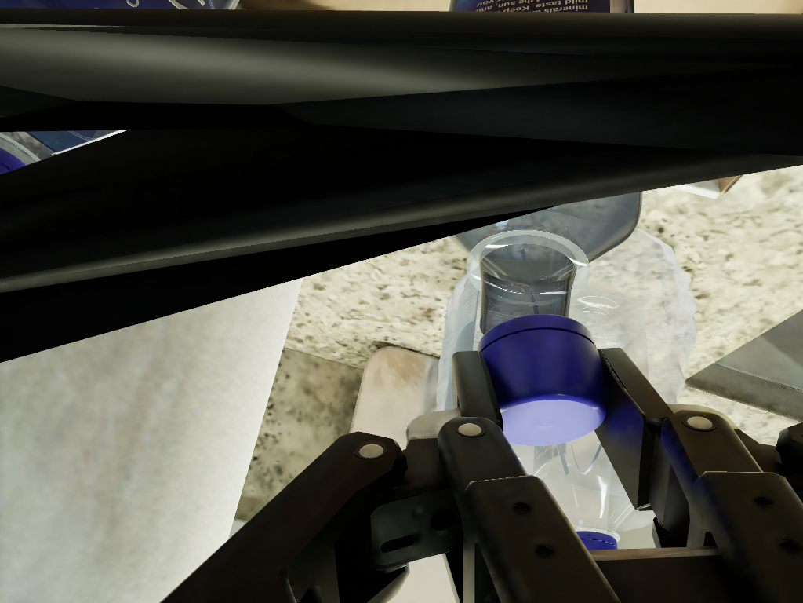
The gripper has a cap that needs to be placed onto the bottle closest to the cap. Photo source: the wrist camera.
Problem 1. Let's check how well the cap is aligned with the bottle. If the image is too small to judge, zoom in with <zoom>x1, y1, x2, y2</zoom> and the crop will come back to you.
<zoom>450, 290, 650, 490</zoom>
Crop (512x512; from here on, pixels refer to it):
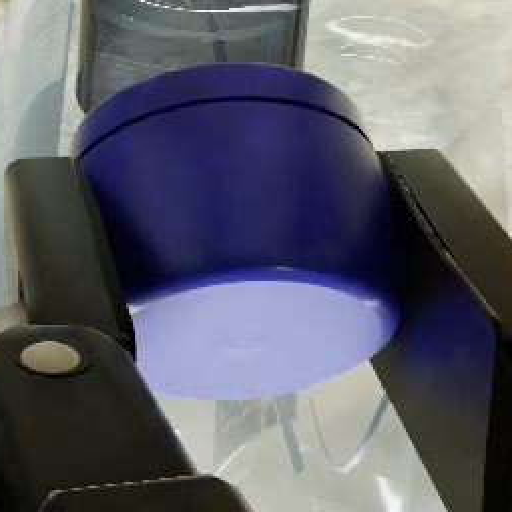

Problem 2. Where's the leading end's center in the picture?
[214, 141]

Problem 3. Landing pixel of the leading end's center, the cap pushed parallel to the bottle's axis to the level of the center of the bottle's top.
[216, 99]

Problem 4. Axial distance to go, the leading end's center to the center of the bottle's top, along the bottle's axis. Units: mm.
5 mm

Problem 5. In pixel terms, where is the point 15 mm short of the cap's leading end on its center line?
[232, 277]

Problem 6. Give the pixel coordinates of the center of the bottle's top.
[186, 99]

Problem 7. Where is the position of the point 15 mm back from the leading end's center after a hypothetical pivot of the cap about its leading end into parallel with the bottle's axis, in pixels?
[206, 278]

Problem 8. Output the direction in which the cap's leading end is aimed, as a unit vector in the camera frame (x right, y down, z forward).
[0.00, -0.81, 0.58]

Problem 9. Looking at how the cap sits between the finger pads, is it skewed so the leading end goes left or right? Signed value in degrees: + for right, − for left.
1

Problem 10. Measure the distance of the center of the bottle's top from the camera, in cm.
17.5 cm

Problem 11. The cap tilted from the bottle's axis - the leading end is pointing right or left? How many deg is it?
9° left

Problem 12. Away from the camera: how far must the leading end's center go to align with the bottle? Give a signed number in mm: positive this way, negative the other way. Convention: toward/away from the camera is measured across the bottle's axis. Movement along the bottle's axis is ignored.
0

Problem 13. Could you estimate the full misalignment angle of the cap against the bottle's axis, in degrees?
9
